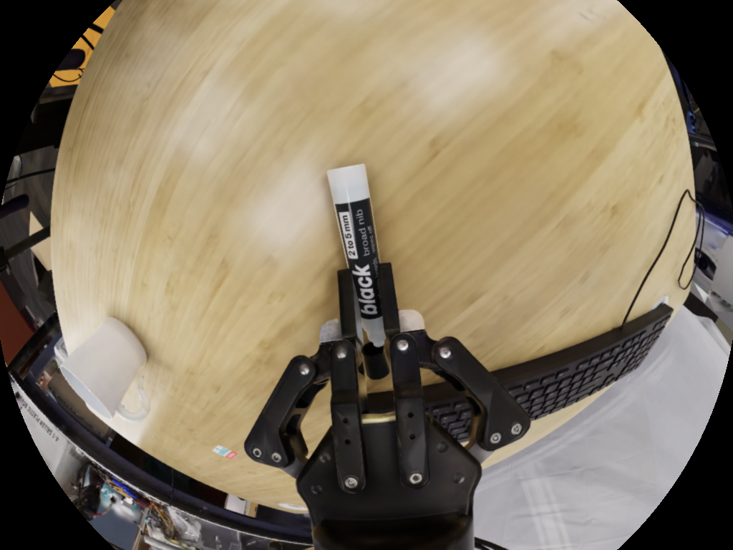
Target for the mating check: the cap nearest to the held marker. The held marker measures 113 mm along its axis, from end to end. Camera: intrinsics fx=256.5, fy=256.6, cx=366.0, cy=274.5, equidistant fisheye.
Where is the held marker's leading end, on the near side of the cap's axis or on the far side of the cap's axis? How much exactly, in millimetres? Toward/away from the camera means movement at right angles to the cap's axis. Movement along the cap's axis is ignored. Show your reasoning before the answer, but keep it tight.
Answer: Leading end at [380, 352], cap at [372, 348]
Gap along the axis ≈ 4.7 mm
Pushed straight in, it lands at [381, 357]
Its miss has a component of 10.0 px to the near side
Scale that way ≈ 1.04 px/mm
Offset = 10.0 / 1.04 = 9.6 mm
Answer: near side, 9.6 mm

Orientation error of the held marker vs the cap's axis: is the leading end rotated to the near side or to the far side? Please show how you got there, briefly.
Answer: Leading end at [380, 352]
50 mm back along its center line: [367, 284]
If it were straight, that would be at [366, 287]
The difference has a component of 2.7 px to the far side
At about 0.94 px/mm, that's 2.7 / 0.94 = 2.9 mm
Its rear end leans asin(2.9 / 50) = 3° that way, so its leading end points to the near side
Answer: near side

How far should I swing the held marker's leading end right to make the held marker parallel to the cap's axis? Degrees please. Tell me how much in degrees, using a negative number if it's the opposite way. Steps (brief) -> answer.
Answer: Leading end at [380, 352]
50 mm back along its center line: [367, 284]
If it were straight, that would be at [366, 287]
The difference has a component of 1.8 px right
At about 1.85 px/mm, that's 1.8 / 1.85 = 1.0 mm
Its rear end leans asin(1.0 / 50) = 1° that way, so its leading end points left
Answer: 1

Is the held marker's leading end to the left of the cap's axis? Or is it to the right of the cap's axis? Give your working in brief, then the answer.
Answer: Leading end at [380, 352], cap at [372, 348]
Gap along the axis ≈ 4.7 mm
Pushed straight in, it lands at [381, 357]
Its miss has a component of 7.1 px right
Scale that way ≈ 1.49 px/mm
Offset = 7.1 / 1.49 = 4.8 mm
Answer: right
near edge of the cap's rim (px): [373, 355]
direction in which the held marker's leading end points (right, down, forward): [0.17, 0.89, 0.42]
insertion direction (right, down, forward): [0.18, 0.87, 0.47]
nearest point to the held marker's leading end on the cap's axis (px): [371, 344]
